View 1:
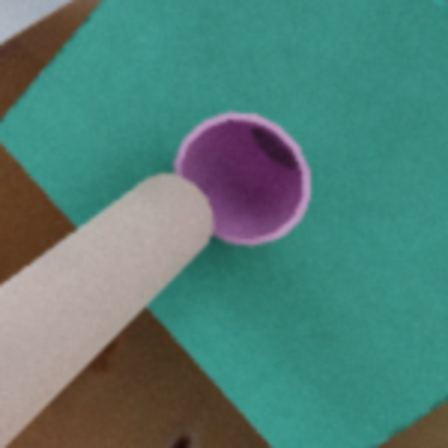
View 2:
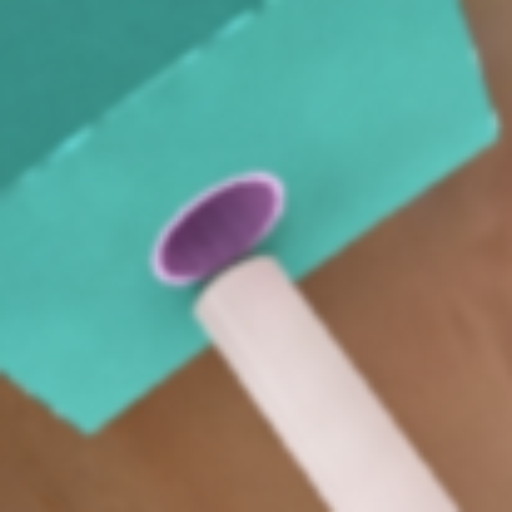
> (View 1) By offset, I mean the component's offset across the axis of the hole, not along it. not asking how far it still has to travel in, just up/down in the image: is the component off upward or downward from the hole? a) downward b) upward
a

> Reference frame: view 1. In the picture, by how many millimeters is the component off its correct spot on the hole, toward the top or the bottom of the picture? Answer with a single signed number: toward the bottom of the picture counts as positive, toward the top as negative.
+5.0 mm

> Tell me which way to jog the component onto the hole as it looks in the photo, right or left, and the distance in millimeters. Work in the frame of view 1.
Right, 7.5 millimeters
